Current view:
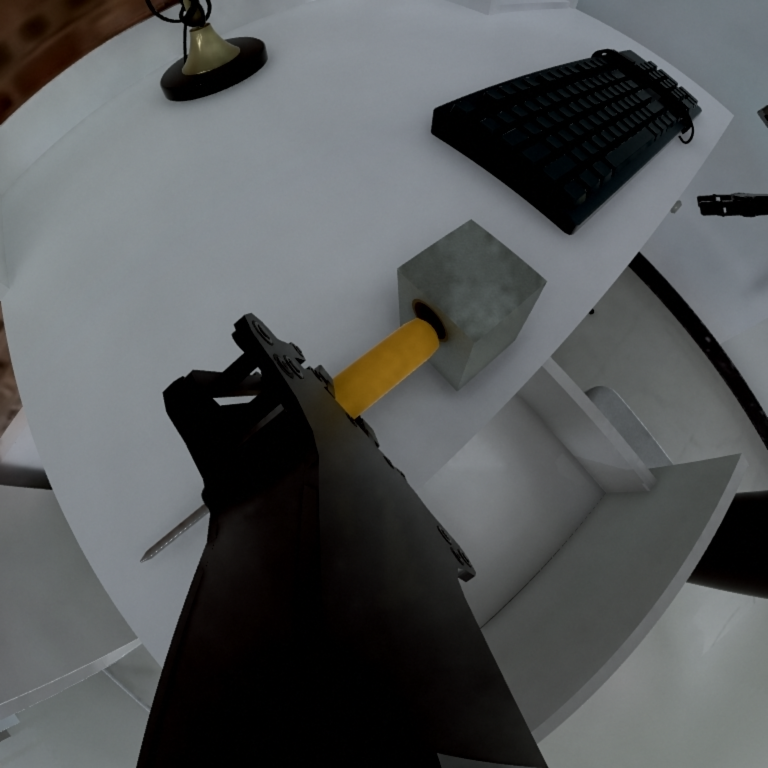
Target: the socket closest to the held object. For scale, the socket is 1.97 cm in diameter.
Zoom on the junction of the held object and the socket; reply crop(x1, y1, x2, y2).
crop(300, 260, 490, 450)
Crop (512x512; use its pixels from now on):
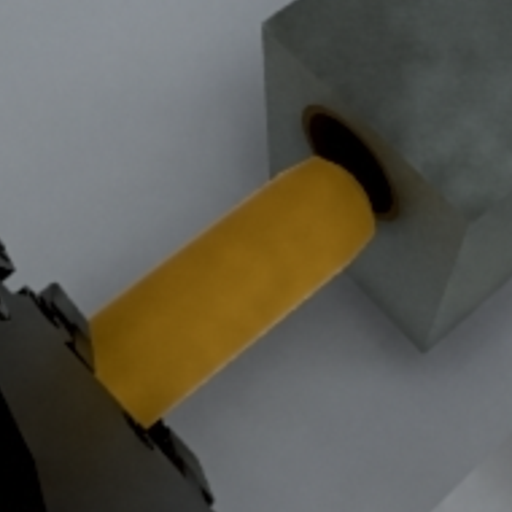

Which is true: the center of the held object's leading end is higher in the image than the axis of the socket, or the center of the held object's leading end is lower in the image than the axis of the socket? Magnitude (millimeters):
Lower, 3 mm

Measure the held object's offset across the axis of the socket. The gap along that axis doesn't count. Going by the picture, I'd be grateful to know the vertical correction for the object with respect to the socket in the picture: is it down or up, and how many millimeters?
Up, 3 mm

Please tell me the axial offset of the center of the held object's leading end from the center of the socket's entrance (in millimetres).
3 mm

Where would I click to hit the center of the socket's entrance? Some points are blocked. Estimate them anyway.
(349, 164)

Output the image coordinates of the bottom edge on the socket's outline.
(387, 212)

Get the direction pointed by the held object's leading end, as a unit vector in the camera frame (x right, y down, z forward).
[0.77, -0.61, 0.16]

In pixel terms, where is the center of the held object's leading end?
(350, 190)

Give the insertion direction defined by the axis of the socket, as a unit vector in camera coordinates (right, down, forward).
[0.77, -0.62, 0.17]

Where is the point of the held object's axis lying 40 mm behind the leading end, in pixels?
(155, 343)
